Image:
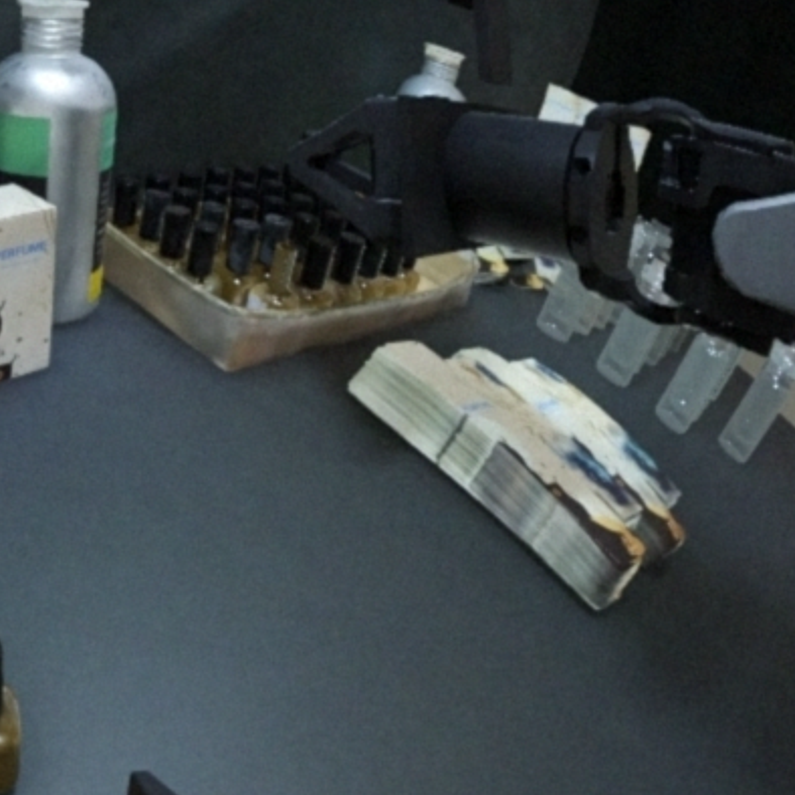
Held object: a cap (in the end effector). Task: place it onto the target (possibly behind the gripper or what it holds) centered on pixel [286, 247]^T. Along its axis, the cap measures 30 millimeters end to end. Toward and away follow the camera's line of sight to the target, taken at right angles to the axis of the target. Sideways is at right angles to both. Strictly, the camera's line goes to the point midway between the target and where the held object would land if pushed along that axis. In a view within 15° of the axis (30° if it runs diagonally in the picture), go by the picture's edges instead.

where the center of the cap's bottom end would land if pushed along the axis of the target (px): (291, 251)
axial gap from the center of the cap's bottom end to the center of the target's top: 39.3 mm
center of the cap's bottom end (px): (307, 185)
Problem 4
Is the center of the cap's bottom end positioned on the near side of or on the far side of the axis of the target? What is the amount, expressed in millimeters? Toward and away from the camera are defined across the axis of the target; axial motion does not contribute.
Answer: Hard to tell from this view: somewhere between 11.0 mm to the near side and 3.0 mm to the far side. A closer look or another angle would help.
